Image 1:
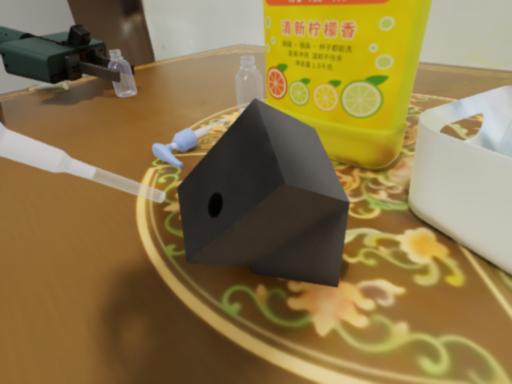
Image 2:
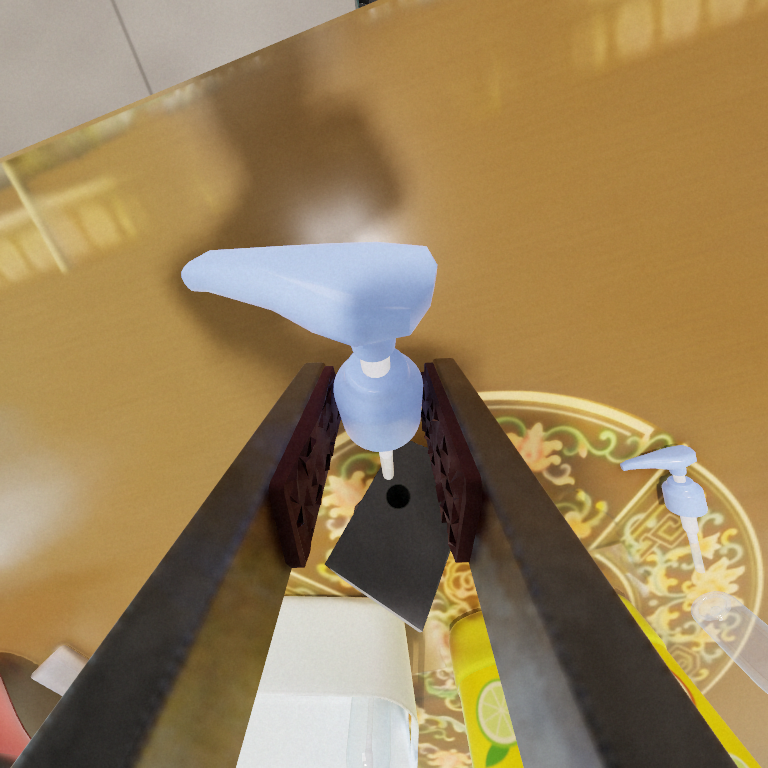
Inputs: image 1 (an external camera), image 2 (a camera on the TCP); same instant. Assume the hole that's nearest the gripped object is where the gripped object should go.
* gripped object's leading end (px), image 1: (162, 197)
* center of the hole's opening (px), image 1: (215, 205)
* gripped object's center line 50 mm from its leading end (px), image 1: (13, 145)
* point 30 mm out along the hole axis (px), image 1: (154, 193)
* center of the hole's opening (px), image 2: (398, 496)
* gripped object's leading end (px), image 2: (388, 474)
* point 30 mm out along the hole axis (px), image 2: (396, 470)
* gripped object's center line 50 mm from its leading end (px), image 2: (383, 426)
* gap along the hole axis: 27.7 mm
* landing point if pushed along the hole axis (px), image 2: (391, 497)
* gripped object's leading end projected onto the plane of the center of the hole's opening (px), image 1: (218, 207)
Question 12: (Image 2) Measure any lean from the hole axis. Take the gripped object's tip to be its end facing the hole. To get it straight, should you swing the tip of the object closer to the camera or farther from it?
closer
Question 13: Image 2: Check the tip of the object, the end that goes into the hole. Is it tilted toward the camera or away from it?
Away from it
